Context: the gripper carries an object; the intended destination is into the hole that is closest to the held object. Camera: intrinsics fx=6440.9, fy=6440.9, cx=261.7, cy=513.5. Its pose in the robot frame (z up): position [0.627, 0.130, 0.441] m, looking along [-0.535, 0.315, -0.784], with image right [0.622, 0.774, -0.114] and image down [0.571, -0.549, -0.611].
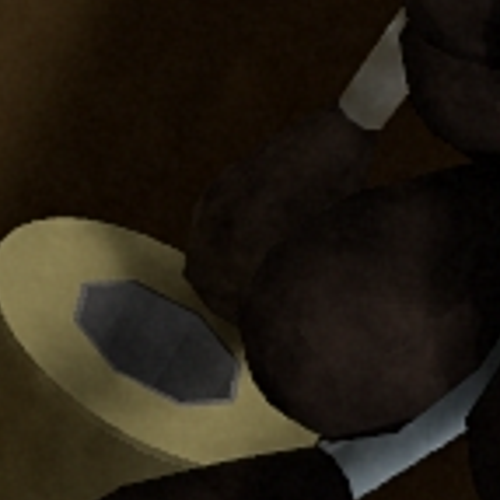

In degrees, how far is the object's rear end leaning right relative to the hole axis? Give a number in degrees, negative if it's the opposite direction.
3.0
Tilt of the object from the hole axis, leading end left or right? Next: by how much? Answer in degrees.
3.0° left
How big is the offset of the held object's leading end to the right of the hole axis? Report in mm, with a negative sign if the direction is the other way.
3
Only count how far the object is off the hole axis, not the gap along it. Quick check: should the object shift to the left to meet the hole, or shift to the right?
It should shift to the left.
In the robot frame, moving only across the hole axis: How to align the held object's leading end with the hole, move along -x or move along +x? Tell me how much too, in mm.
1 mm +x
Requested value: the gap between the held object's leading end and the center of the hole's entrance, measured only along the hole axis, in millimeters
2
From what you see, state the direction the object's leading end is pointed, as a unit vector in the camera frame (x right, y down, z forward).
[-0.53, 0.71, 0.46]
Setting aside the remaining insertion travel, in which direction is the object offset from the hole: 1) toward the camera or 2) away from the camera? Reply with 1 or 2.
2
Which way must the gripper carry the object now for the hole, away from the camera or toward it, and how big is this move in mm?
Toward the camera, 6 mm.
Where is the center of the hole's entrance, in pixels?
(158, 342)
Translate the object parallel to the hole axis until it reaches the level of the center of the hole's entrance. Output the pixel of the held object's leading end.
(208, 326)
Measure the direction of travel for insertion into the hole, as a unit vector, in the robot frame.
[-0.15, -0.60, -0.78]
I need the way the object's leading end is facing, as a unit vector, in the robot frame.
[-0.17, -0.65, -0.74]
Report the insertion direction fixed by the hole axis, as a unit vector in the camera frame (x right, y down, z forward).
[-0.47, 0.72, 0.51]
